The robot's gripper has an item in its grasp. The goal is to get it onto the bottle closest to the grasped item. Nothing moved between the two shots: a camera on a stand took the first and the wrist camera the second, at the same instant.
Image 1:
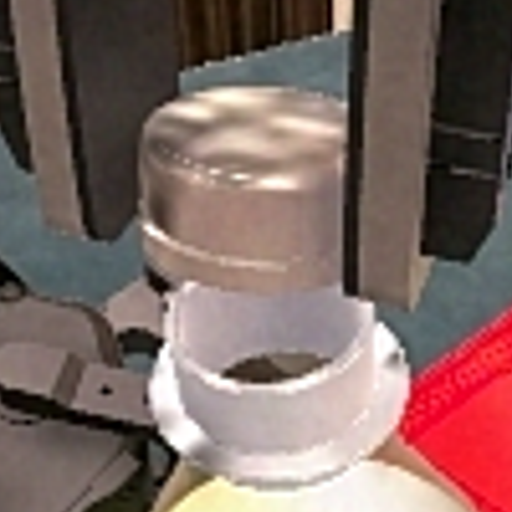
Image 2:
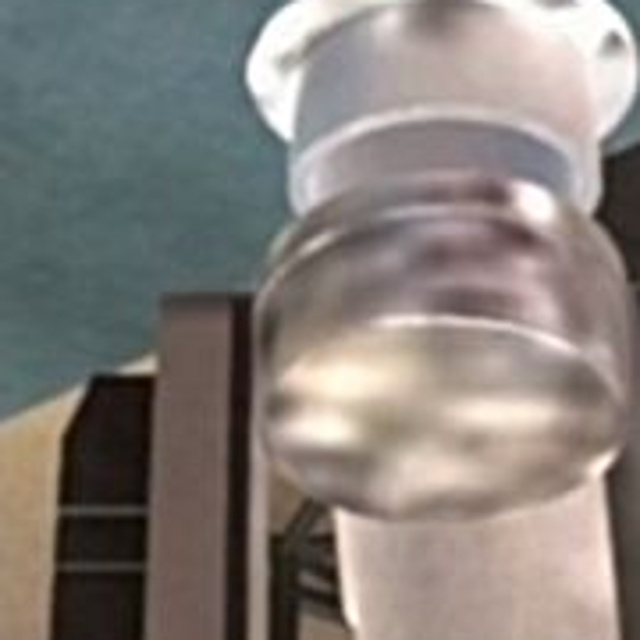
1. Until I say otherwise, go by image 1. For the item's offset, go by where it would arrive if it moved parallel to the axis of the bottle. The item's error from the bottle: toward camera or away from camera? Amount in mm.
Away from camera, 2.5 mm.

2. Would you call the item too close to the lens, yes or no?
No

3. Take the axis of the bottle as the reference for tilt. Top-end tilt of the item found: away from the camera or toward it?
The top end is tilted 10.8° away from the camera.

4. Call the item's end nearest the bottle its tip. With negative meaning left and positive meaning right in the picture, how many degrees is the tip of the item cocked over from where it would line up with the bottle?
-6.3°

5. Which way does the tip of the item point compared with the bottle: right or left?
Left

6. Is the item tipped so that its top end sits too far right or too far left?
right
